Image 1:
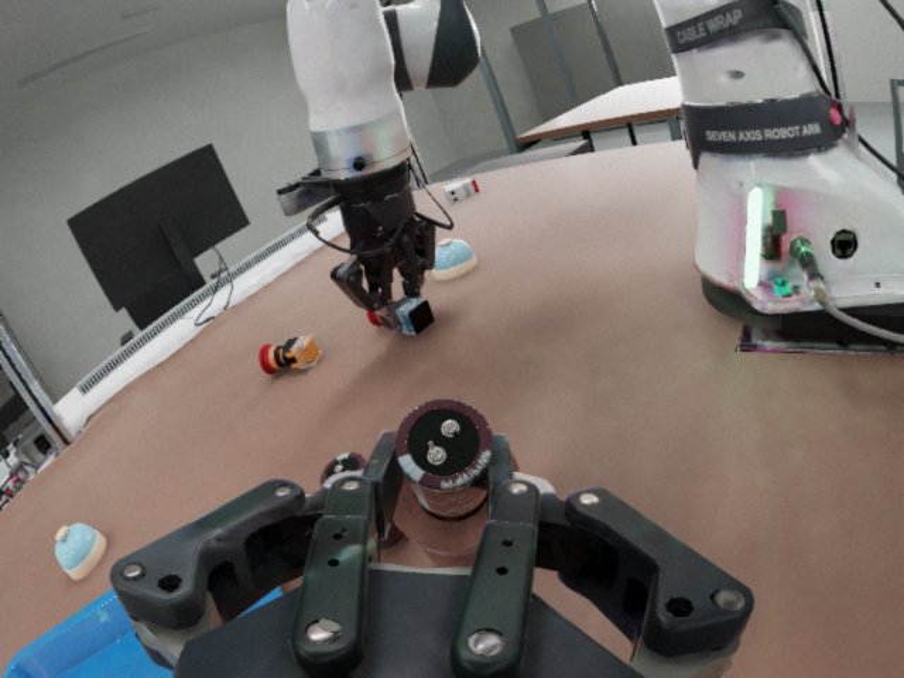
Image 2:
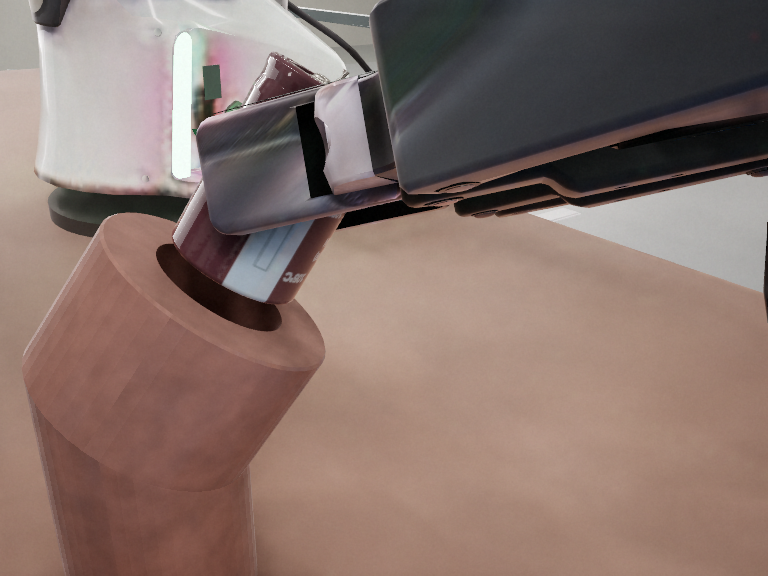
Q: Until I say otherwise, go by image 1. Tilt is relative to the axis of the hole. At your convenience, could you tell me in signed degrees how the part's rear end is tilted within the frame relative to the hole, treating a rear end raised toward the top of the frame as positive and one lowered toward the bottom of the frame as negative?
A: +3°

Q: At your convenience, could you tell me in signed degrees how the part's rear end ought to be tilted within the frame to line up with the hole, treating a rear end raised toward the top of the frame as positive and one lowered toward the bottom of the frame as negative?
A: -3°
